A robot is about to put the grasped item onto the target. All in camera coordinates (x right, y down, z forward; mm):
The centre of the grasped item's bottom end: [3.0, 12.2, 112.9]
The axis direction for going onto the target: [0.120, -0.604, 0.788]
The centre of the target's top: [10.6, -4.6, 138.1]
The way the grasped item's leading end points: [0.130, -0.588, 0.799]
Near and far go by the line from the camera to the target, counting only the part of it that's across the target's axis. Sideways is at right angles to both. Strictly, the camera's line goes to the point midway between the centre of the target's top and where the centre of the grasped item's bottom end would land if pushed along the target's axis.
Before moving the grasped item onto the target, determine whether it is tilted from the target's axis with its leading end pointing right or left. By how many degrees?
1° right
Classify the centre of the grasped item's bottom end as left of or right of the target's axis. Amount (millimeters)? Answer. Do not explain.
4.0 mm left
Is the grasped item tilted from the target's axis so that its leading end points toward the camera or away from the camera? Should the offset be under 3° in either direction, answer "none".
none
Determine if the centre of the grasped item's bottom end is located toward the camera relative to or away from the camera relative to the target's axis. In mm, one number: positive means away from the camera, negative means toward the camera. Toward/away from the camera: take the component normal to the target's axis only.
-1.7
